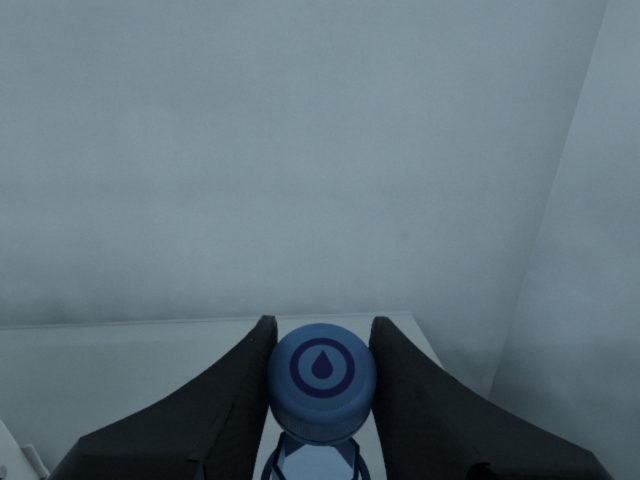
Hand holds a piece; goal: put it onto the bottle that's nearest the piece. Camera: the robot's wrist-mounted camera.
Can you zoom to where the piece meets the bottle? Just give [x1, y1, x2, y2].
[220, 290, 410, 480]
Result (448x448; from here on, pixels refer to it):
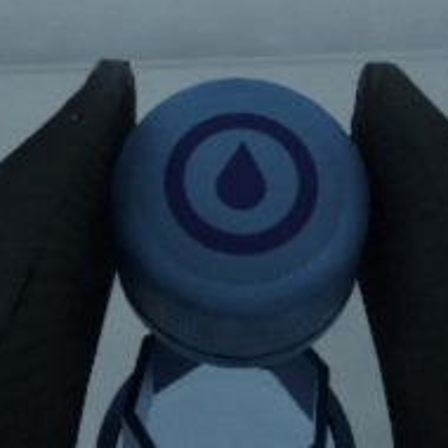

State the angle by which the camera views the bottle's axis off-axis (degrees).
35 deg

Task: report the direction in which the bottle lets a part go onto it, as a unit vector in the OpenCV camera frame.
[-0.03, 0.92, 0.39]

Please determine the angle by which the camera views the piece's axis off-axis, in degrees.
27 deg

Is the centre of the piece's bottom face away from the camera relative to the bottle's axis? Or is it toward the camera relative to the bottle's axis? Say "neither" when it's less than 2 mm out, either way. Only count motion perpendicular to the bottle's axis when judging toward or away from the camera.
Away

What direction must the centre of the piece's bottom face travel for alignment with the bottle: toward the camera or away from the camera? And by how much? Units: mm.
Toward, 12.2 mm

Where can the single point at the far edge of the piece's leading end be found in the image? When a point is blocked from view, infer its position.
(242, 128)

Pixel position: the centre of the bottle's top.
(228, 389)

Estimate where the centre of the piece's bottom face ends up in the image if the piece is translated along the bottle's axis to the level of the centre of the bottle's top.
(234, 300)

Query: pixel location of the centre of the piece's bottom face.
(237, 234)

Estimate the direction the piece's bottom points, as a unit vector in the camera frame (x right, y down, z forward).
[-0.03, 0.78, 0.63]

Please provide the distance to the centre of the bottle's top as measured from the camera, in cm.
11.3 cm

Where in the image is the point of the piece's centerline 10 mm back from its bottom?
(240, 193)

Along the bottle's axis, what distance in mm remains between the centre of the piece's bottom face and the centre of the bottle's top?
11.8 mm

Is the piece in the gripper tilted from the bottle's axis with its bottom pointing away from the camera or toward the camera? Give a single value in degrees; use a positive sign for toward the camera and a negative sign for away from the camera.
-16

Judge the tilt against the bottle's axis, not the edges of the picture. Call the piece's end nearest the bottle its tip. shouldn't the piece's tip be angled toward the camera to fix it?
yes

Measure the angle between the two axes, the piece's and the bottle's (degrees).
16 deg
